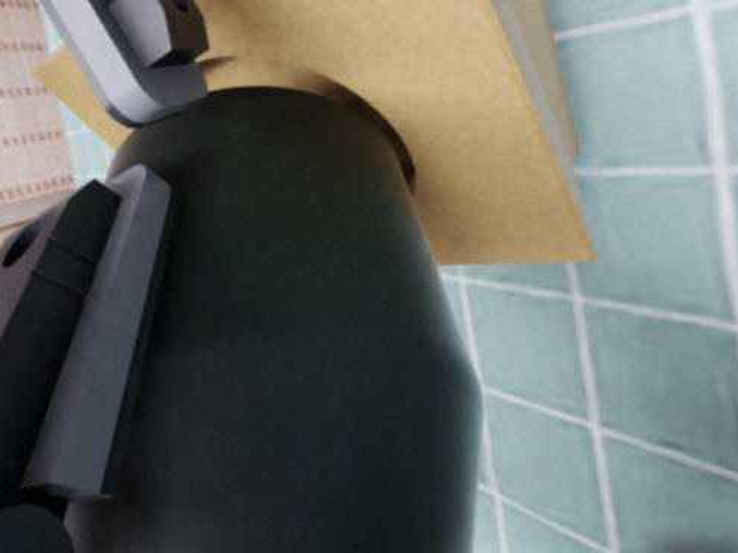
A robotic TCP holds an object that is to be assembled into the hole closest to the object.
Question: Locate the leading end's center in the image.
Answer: (255, 210)
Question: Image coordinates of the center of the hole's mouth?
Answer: (272, 169)
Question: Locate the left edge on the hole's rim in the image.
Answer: (151, 118)
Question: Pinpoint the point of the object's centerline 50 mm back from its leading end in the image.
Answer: (262, 446)
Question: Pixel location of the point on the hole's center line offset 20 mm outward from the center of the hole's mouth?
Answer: (248, 227)
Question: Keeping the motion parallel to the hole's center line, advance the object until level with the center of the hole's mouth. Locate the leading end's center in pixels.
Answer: (273, 167)
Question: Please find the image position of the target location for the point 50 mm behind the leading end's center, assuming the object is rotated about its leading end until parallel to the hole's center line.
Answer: (162, 437)
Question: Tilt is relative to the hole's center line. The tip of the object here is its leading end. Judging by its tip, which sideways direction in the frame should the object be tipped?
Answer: Right
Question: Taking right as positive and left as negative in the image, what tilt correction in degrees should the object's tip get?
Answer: 18°
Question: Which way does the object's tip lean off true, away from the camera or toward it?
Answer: Away
